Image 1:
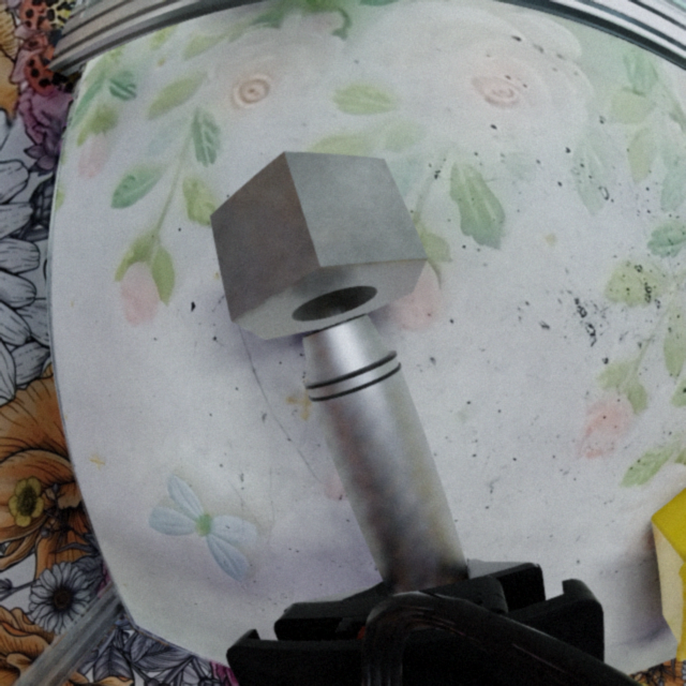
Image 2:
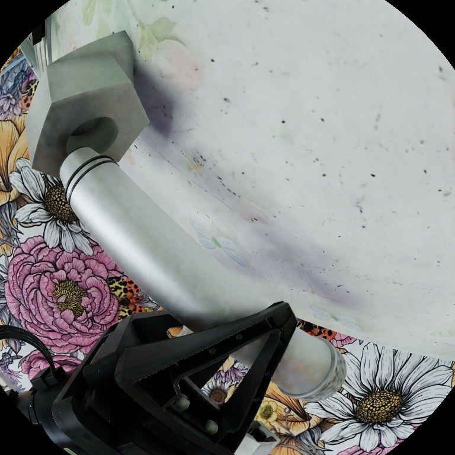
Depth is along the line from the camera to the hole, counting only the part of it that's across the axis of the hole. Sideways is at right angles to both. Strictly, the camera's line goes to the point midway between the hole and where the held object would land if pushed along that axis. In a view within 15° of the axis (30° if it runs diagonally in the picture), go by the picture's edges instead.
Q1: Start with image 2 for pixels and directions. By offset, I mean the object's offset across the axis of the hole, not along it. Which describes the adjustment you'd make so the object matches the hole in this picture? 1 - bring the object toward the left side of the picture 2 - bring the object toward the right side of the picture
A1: 2
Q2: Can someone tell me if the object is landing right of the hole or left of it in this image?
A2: It's landing left of it.
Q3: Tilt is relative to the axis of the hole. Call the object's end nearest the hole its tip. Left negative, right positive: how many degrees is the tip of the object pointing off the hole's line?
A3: -12°
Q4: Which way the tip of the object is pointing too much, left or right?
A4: It points too much to the left.
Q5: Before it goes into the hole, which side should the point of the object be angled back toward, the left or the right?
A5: It should be angled back toward the right.
